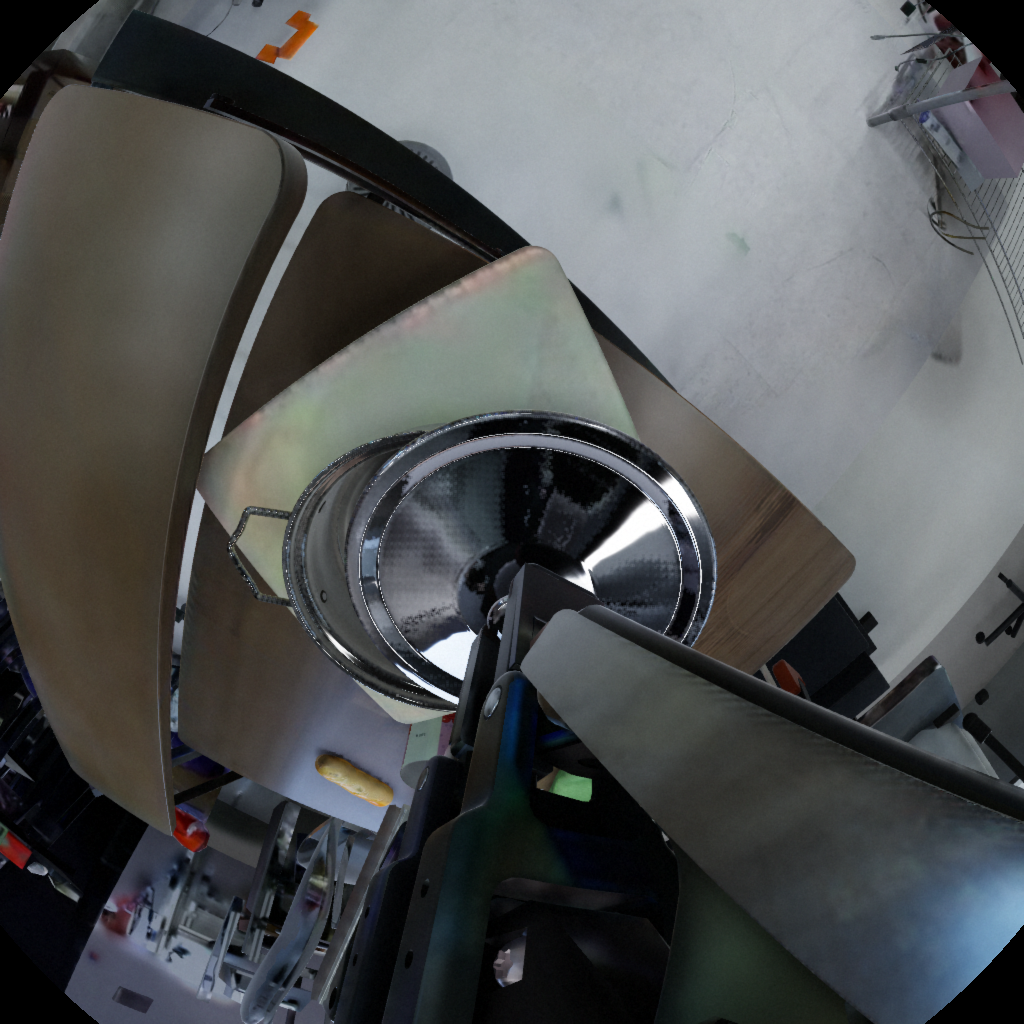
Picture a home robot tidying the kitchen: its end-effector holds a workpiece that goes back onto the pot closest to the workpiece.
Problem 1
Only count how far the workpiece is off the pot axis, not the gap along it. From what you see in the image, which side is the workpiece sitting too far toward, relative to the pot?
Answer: The right

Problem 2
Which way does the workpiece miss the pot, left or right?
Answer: right

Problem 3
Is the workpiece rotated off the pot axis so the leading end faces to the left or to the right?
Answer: right

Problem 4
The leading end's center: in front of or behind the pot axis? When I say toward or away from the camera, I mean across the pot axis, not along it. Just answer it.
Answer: in front

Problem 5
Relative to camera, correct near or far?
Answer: Far

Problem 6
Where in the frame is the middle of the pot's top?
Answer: x=446, y=603

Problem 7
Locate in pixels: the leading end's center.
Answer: x=527, y=595

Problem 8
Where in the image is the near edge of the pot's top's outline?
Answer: x=454, y=429

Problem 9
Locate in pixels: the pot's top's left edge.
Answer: x=283, y=582

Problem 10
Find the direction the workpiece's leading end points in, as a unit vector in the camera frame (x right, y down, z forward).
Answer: [0.09, -0.45, 0.89]

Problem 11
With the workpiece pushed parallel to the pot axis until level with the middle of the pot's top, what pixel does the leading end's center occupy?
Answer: x=527, y=584
